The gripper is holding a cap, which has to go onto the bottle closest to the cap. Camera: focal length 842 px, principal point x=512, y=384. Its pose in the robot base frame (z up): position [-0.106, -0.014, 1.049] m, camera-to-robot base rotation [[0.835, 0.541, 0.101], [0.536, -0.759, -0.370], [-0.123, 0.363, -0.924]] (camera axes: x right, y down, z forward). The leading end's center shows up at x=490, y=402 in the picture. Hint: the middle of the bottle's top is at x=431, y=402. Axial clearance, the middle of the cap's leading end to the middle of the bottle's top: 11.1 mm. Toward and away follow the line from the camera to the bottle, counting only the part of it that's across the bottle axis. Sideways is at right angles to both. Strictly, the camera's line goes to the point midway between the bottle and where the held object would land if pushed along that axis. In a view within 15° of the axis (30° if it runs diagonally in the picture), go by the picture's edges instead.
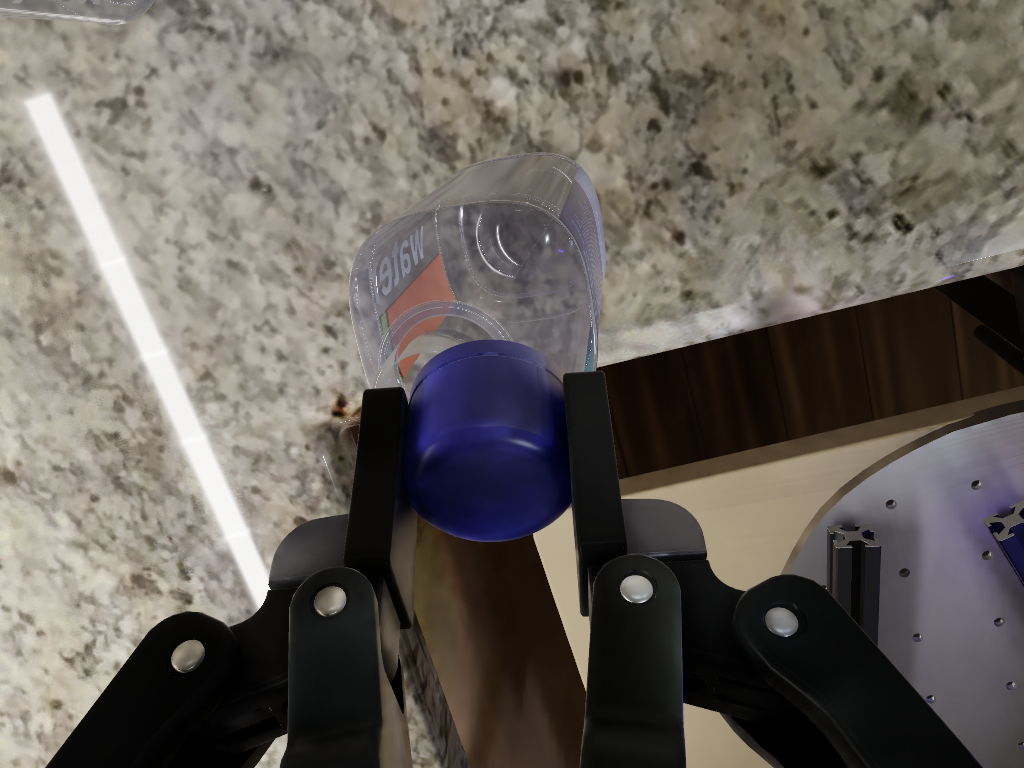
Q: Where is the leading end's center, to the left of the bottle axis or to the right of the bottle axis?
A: right
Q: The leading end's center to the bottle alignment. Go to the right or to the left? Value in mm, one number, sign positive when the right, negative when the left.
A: -10.7
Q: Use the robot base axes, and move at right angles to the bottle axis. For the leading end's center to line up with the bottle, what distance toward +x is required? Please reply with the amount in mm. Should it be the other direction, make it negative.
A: -9.0
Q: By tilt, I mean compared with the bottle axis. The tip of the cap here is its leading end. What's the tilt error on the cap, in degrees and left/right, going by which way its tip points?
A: 15.2° left
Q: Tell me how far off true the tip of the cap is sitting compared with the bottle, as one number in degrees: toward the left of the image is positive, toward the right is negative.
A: 15.2°
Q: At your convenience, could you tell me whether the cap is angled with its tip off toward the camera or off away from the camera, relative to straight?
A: Toward
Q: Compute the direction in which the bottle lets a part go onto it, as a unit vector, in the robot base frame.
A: [0.00, 0.00, -1.00]
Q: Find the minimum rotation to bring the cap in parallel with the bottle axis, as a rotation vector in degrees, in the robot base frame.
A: [-12, -17, 0]
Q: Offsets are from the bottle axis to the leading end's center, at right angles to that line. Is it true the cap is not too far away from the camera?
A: Yes
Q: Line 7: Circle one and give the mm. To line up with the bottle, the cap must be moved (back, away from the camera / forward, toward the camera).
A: Back, away from the camera, 10.8 mm
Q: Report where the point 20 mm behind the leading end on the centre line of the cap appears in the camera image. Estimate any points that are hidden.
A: x=491, y=480
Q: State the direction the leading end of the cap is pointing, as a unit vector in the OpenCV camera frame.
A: [-0.02, -0.66, 0.75]
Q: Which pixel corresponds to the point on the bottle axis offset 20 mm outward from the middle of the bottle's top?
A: x=408, y=443
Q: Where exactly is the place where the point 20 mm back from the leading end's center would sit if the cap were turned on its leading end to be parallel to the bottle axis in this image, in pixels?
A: x=473, y=447
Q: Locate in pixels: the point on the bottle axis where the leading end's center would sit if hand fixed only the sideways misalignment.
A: x=418, y=424
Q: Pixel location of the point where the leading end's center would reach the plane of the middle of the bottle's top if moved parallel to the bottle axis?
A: x=498, y=381
